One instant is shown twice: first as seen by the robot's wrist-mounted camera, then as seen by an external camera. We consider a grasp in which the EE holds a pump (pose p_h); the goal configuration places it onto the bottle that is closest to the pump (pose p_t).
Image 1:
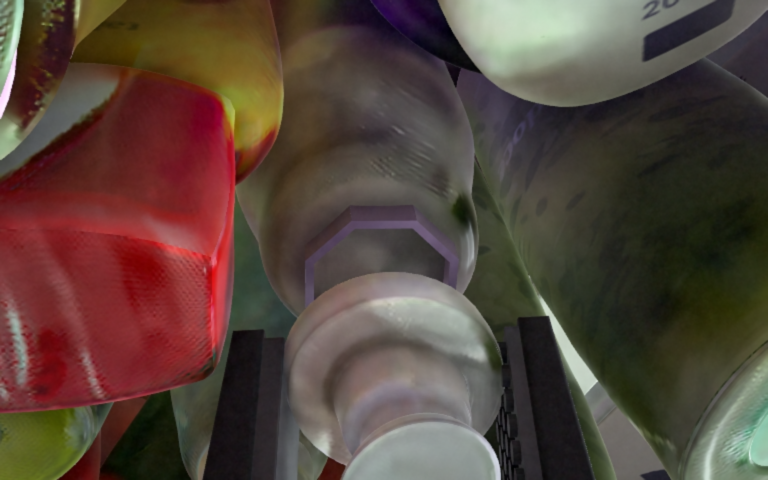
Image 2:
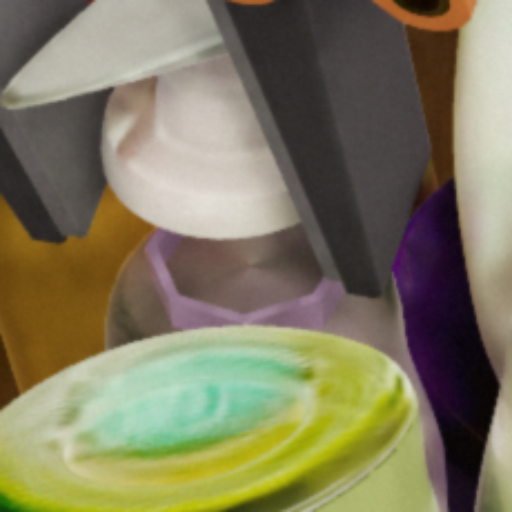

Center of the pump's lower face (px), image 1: (388, 360)
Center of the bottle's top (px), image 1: (381, 287)
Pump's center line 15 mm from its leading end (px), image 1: (398, 426)
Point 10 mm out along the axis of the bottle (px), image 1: (386, 323)
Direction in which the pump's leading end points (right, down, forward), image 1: [-0.08, -0.47, 0.88]
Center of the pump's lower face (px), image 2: (231, 156)
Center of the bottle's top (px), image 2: (250, 246)
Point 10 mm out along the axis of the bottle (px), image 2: (243, 189)
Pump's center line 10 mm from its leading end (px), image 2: (225, 92)
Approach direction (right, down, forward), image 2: [0.09, 0.64, 0.76]
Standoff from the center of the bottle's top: 17 mm
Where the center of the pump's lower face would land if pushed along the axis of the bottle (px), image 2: (242, 254)
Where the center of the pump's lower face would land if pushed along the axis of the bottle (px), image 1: (379, 296)

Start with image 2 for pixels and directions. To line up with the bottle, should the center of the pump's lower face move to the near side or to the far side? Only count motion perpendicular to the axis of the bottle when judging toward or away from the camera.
Far side

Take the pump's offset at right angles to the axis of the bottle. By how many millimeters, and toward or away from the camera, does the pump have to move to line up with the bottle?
1 mm away from the camera.

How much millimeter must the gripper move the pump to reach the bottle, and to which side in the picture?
1 mm to the right

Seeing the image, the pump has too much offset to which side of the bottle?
The left

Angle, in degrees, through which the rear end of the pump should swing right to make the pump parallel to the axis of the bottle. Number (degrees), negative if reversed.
-1
